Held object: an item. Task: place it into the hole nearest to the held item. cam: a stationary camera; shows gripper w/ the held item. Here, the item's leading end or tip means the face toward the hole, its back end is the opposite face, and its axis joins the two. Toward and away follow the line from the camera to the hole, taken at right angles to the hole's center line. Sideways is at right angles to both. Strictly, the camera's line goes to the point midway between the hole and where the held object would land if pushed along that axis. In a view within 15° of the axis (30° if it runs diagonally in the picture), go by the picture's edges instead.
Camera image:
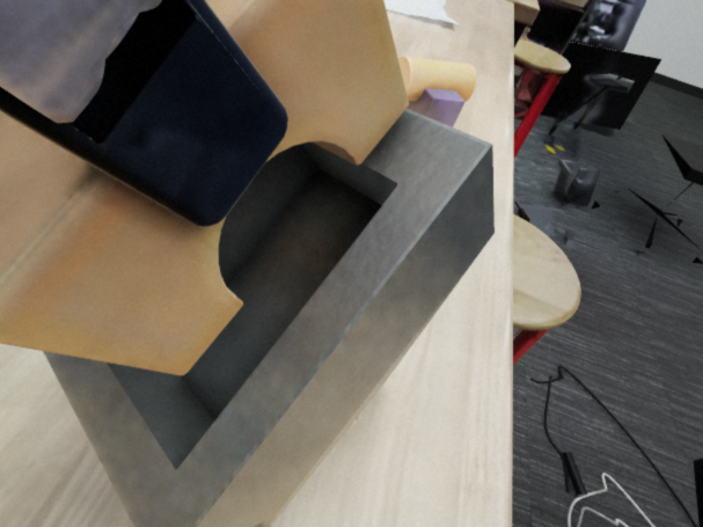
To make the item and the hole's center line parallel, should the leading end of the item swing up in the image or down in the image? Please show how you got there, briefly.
Leading end at (249, 199)
10 mm back along its center line: (224, 174)
If it were straight, that would be at (222, 177)
The difference has a component of 3.9 px up in the image
At about 4.7 px/mm, that's 3.9 / 4.7 = 0.8 mm
Its back end leans asin(0.8 / 10) = 5° that way, so its leading end points down in the image
Final answer: Up

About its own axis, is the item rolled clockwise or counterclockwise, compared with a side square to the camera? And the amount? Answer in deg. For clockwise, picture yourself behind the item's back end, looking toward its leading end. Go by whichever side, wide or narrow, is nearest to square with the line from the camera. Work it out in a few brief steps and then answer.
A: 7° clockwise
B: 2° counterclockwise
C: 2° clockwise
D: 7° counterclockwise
Across its leading end, its midline runs from (143, 325) to (349, 81)
Square to the camera, that would run from (134, 313) to (362, 88)
So it's rolled about 7° counterclockwise
Final answer: D

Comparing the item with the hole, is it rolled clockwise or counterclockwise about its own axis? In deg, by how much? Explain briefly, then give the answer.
Across its leading end, its midline runs from (143, 325) to (349, 81)
Matched to the hole, that would run from (141, 323) to (351, 82)
So it's rolled about 1° counterclockwise
Final answer: Counterclockwise, 1°

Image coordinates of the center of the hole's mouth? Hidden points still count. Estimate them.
(234, 277)

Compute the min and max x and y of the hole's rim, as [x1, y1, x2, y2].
[101, 119, 399, 472]

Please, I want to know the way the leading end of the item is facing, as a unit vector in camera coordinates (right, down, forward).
[0.34, 0.36, 0.87]

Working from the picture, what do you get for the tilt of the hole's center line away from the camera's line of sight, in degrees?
41°

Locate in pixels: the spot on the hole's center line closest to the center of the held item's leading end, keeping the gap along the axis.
(222, 272)

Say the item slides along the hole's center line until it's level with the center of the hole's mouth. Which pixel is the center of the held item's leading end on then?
(260, 208)
